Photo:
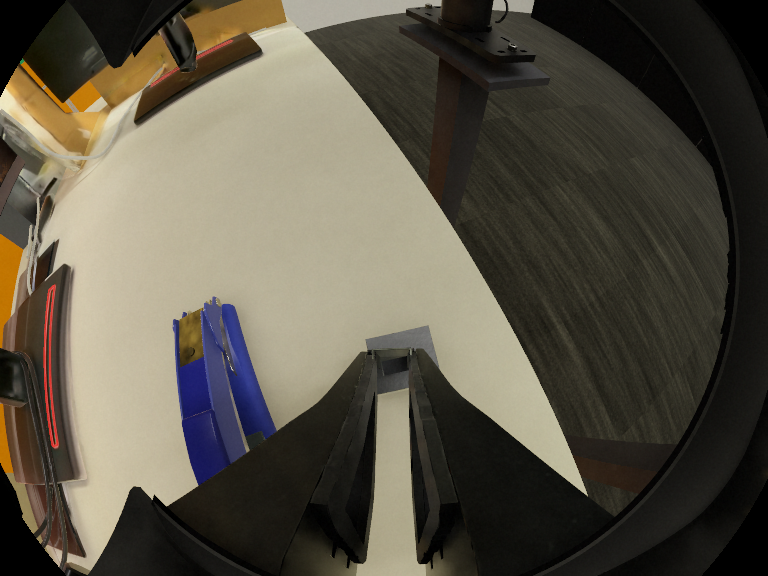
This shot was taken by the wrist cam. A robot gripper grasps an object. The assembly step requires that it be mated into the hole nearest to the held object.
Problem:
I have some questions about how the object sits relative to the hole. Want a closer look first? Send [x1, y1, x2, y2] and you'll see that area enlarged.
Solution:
[350, 300, 450, 400]
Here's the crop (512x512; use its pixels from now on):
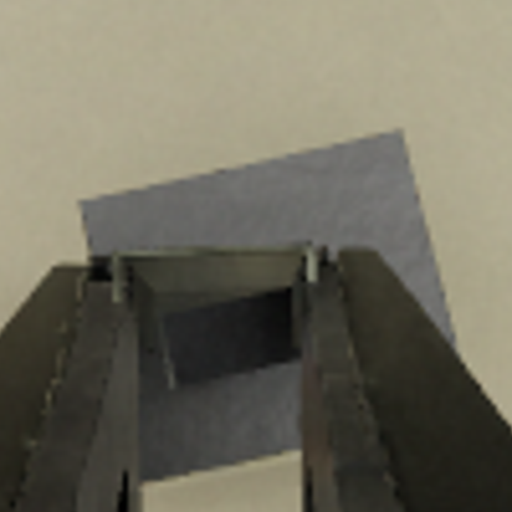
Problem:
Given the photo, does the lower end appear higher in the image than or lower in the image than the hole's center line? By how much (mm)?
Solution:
lower, 0.5 mm
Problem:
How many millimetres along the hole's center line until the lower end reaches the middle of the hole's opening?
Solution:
Hard to tell when looking along the axis: roughly 0 to 11 mm. A look from the side would help.
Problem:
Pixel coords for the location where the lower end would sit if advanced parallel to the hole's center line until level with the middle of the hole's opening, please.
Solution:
(224, 322)
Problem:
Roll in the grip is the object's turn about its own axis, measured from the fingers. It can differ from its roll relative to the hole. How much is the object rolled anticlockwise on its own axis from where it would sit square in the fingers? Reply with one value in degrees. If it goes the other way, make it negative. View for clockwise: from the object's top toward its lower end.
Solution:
+1
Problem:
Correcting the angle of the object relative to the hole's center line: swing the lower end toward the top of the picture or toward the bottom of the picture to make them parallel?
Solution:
down
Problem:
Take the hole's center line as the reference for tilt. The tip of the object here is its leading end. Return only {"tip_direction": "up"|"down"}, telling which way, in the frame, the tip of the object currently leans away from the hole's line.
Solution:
{"tip_direction": "up"}
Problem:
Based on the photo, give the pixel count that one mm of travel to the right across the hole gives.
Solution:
11.8
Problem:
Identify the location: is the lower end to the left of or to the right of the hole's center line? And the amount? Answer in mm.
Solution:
left, 2.2 mm
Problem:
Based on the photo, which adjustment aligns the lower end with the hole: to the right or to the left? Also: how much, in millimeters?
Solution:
right, 2.2 mm
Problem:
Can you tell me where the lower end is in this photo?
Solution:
(223, 316)
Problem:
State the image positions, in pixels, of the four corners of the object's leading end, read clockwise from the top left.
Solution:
(148, 285), (297, 280), (299, 346), (150, 351)
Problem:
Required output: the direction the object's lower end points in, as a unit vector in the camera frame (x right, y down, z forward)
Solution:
[0.05, 0.29, 0.96]
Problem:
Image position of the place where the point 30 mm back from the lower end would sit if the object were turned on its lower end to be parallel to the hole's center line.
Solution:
(217, 257)
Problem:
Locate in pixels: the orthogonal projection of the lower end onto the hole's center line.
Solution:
(250, 310)
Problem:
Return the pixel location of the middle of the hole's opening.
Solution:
(249, 317)
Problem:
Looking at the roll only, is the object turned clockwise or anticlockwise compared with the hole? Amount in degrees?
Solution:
clockwise, 11°
